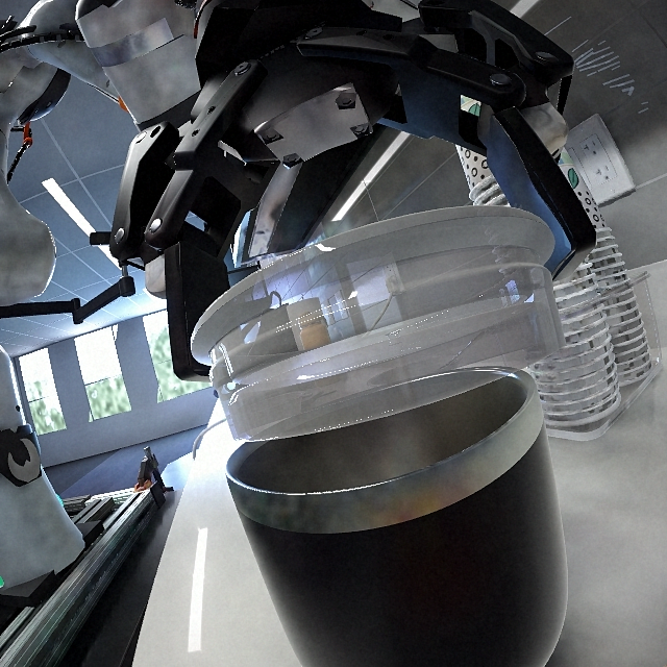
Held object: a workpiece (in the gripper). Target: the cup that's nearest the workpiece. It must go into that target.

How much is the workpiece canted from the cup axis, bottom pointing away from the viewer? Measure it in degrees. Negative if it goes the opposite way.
-8

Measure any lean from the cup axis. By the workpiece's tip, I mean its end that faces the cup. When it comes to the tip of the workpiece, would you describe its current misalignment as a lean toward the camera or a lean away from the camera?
Toward

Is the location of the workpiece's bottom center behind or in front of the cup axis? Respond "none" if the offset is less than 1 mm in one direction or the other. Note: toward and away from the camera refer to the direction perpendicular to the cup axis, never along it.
In front

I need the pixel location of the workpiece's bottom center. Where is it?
(398, 392)

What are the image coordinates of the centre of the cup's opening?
(376, 414)

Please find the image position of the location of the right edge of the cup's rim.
(513, 370)

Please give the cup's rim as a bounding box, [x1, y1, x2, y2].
[233, 368, 527, 490]

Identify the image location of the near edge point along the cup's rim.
(384, 479)

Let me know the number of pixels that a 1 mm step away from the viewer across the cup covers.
1.0

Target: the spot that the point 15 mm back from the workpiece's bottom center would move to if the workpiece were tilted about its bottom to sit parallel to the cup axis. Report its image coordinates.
(378, 325)

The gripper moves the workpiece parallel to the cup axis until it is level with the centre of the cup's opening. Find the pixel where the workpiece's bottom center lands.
(405, 419)
